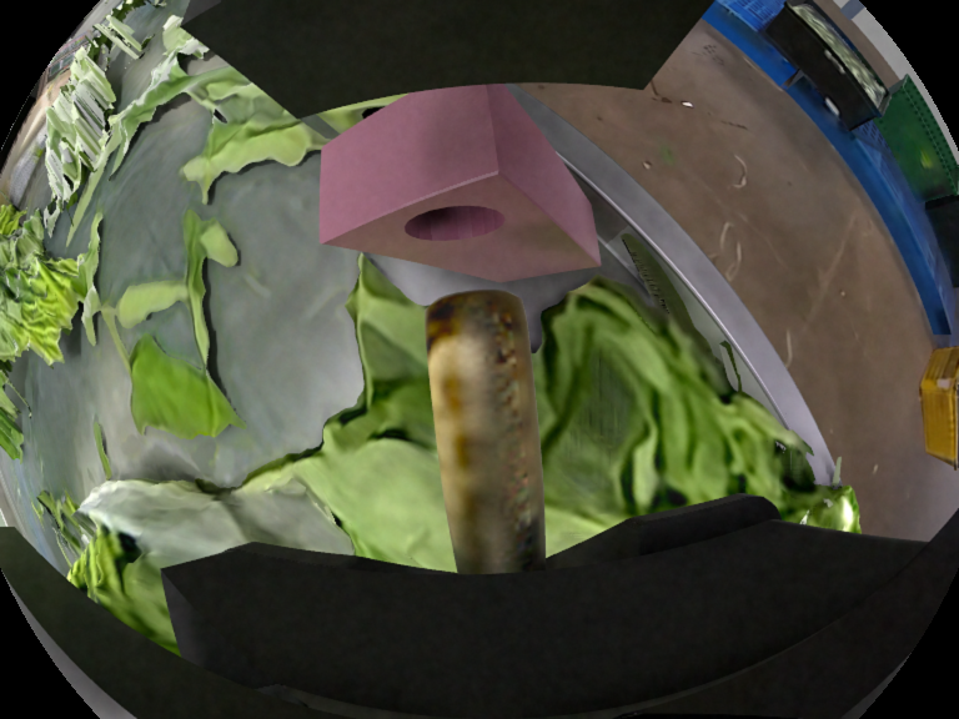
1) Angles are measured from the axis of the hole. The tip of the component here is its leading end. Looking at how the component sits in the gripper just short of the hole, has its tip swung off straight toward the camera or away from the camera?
Its tip has swung 5° away from the camera.
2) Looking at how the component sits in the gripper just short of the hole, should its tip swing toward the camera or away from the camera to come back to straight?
Its tip should swing 5° toward the camera.
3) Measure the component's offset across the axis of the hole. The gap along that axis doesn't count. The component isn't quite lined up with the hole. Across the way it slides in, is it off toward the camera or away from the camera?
toward
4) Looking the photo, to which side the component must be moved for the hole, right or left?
Left
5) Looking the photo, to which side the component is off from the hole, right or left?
Right
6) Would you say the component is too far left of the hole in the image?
No
